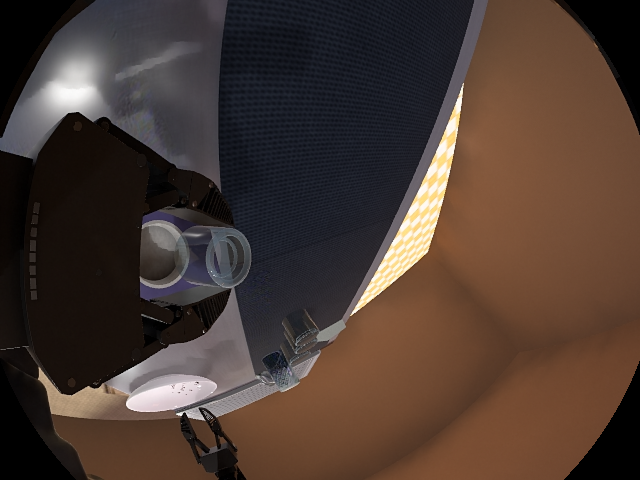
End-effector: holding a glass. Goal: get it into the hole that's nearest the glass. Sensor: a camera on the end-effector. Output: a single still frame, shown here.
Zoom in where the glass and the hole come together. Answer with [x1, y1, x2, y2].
[80, 120, 290, 330]
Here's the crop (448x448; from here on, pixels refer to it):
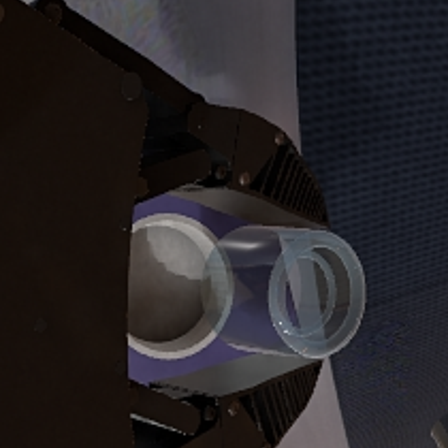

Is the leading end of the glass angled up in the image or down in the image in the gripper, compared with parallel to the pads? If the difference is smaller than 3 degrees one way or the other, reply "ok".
ok

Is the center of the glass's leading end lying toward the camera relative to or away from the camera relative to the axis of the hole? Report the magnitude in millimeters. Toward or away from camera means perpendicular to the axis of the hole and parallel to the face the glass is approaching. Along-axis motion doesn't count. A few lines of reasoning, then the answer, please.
Leading end at (254, 288), hole at (169, 286)
Gap along the axis ≈ 10.3 mm
Pushed straight in, it lands at (245, 287)
Its miss has a component of 76.3 px away from the camera
Scale that way ≈ 2.28 px/mm
Offset = 76.3 / 2.28 = 33.5 mm
Final answer: away, 33.5 mm

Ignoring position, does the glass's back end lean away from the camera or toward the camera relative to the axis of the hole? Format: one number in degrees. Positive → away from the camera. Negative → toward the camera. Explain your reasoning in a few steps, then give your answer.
If it were straight, the glass would be seen about 21° from end-on
It's seen about 34° from end-on
Its back end leans 34 - 21 = 13° away from the camera, so its leading end points toward the camera
Final answer: +13
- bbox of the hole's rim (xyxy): [108, 220, 227, 351]
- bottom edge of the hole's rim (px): (162, 352)
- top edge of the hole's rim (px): (179, 221)
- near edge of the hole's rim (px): (108, 276)
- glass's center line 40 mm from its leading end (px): (318, 294)
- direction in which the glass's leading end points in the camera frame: [-0.89, -0.01, 0.45]
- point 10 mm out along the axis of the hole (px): (174, 287)
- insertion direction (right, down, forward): [-0.77, 0.01, 0.64]
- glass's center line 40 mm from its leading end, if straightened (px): (295, 293)
